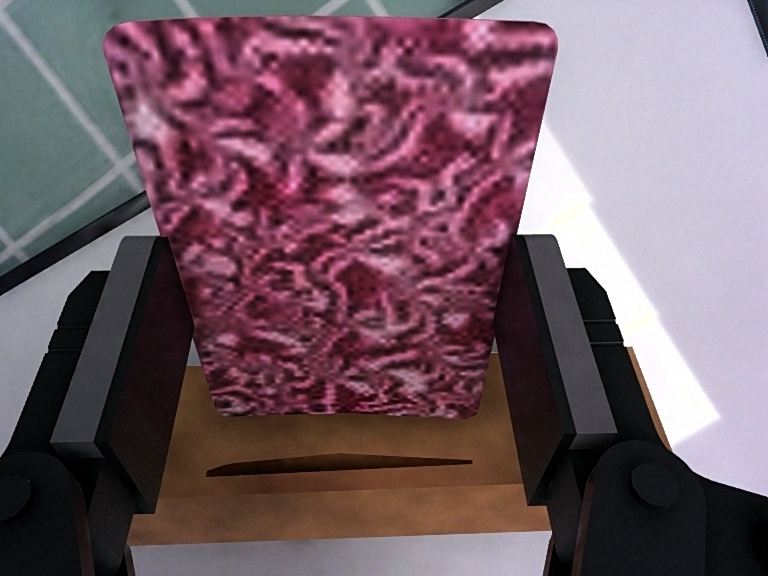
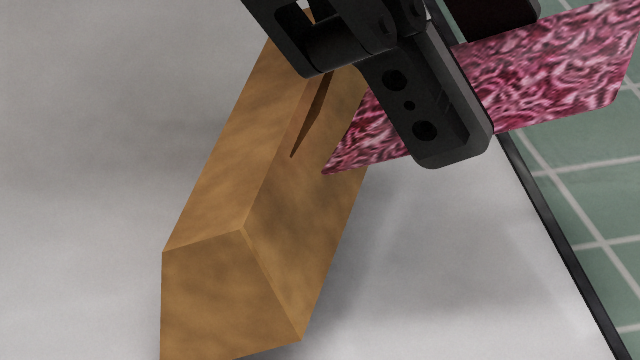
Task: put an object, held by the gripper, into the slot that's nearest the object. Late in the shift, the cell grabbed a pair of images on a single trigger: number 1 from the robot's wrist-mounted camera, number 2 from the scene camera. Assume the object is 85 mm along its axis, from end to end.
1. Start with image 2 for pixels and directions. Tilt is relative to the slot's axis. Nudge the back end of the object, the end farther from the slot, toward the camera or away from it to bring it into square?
Away from it
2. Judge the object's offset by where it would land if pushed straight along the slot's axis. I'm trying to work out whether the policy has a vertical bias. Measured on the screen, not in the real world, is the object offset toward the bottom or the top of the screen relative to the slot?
Bottom
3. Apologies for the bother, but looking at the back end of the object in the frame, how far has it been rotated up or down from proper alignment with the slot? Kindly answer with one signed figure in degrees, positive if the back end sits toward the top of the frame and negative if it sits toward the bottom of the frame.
-2°
